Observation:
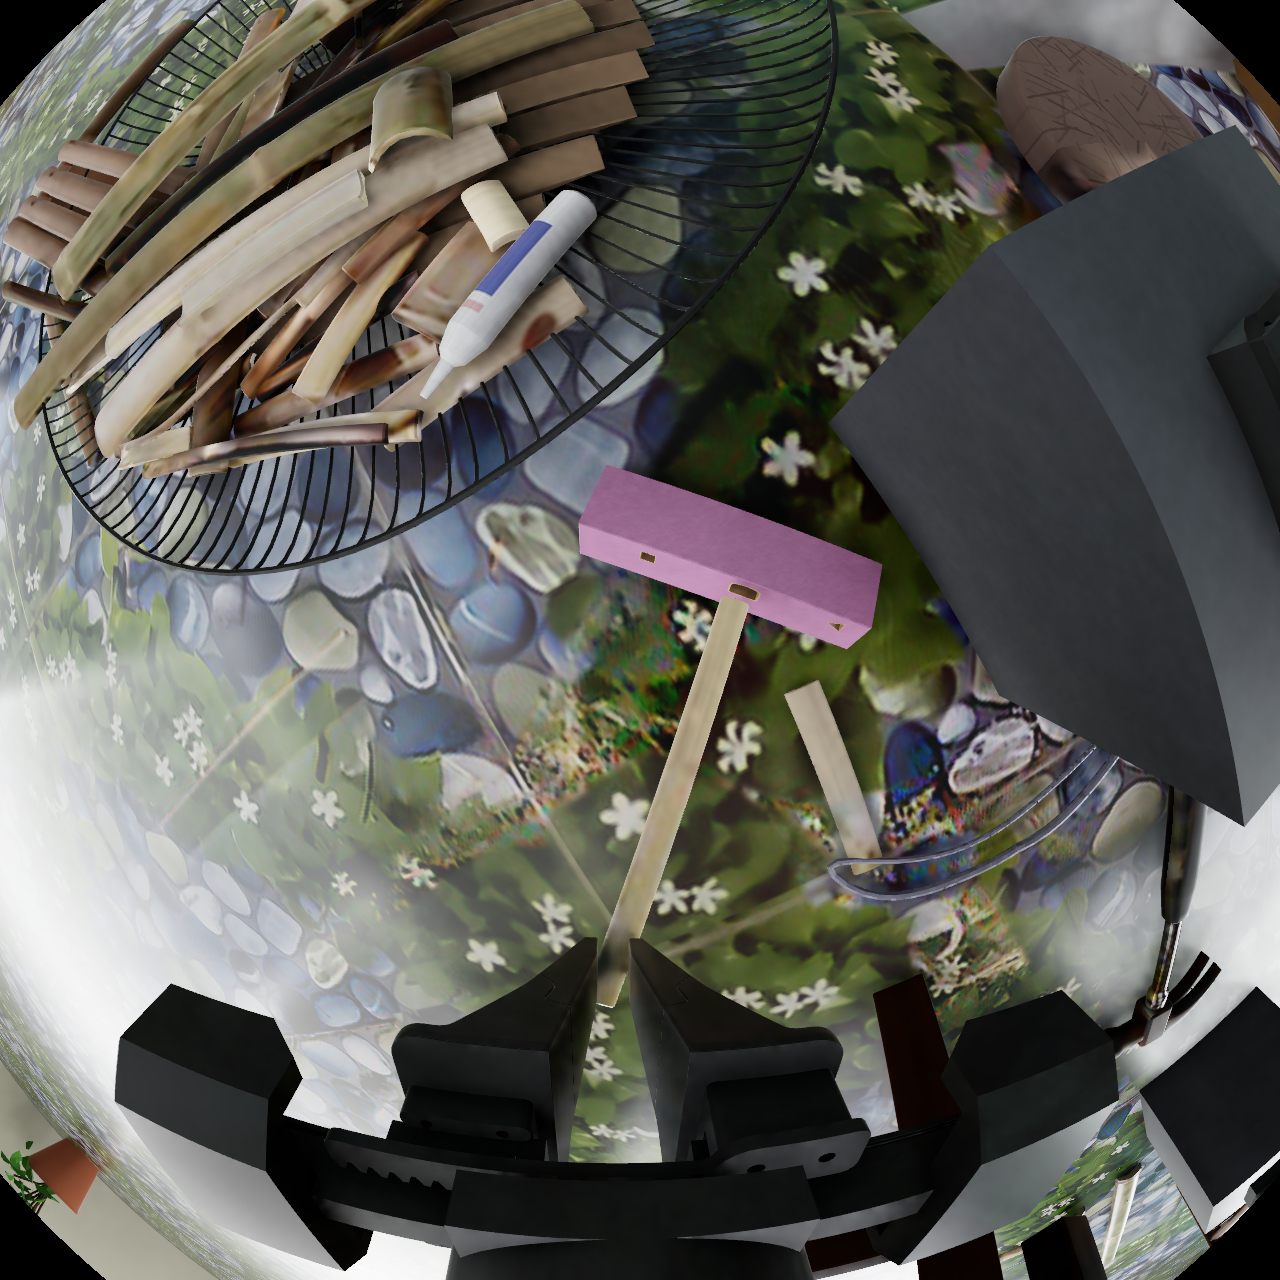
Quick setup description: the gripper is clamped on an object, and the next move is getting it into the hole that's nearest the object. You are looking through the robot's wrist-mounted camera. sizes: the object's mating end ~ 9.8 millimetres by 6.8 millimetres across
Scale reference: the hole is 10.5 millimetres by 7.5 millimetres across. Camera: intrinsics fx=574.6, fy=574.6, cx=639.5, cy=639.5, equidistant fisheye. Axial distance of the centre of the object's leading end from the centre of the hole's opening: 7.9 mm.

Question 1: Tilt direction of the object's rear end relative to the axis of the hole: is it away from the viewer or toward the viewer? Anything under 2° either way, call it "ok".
ok

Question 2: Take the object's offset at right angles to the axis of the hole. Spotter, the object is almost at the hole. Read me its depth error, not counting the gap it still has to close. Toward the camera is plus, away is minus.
+6 mm

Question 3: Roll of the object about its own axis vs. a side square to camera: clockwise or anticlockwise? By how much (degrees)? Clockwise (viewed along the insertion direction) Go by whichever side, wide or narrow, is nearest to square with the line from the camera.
Clockwise, 7°

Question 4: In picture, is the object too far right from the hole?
No

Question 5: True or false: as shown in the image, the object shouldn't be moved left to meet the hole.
True

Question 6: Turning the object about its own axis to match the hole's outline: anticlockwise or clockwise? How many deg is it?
Anticlockwise, 1°

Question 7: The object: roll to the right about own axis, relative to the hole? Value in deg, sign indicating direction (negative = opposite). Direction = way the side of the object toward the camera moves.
+1
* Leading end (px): (735, 601)
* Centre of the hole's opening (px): (744, 591)
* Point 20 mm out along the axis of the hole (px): (729, 641)
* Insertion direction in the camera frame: [0.33, -0.88, 0.35]
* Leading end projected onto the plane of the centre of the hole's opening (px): (741, 581)
